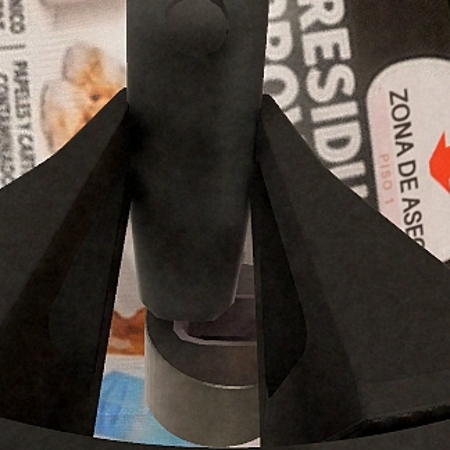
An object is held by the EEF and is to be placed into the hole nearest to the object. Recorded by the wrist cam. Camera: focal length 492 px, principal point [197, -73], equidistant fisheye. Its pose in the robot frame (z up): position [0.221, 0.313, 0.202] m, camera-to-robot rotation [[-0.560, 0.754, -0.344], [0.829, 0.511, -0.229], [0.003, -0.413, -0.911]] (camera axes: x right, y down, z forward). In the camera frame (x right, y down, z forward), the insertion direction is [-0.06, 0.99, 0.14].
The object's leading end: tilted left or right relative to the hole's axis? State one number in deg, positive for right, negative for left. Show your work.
Leading end at [186, 308]
50 mm back along its center line: [192, 171]
If it were straight, that would be at [197, 172]
The difference has a component of 5.2 px left
At about 4.56 px/mm, that's 5.2 / 4.56 = 1.1 mm
Its back end leans asin(1.1 / 50) = 1° that way, so its leading end points right
Answer: 1

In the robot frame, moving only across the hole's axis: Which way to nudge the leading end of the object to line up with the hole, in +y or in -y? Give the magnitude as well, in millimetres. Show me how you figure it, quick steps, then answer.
Move right ≈ 12.7 mm, along [-0.46, 0.88, 0.07]
Move away from the camera ≈ -1.9 mm, along [-0.50, -0.20, -0.84]
y: 12.7 × 0.88 + -1.9 × -0.2 = 11.6 mm
Answer: +y, 11.6 mm

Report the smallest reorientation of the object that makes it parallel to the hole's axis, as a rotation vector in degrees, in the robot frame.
[-1, 0, -1]

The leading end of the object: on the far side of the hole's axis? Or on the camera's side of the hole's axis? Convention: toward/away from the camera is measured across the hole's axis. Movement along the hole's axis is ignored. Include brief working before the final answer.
Leading end at [186, 308], hole at [232, 318]
Gap along the axis ≈ 0.4 mm
Pushed straight in, it lands at [186, 308]
Its miss has a component of 5.0 px away from the camera
Scale that way ≈ 2.67 px/mm
Offset = 5.0 / 2.67 = 1.9 mm
Answer: far side

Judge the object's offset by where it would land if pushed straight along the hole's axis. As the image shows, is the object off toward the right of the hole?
No

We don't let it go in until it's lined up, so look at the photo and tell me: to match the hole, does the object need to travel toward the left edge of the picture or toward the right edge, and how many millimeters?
Toward the right edge, 12.7 mm
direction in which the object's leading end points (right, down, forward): [-0.04, 0.99, 0.13]
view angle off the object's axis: 38 degrees
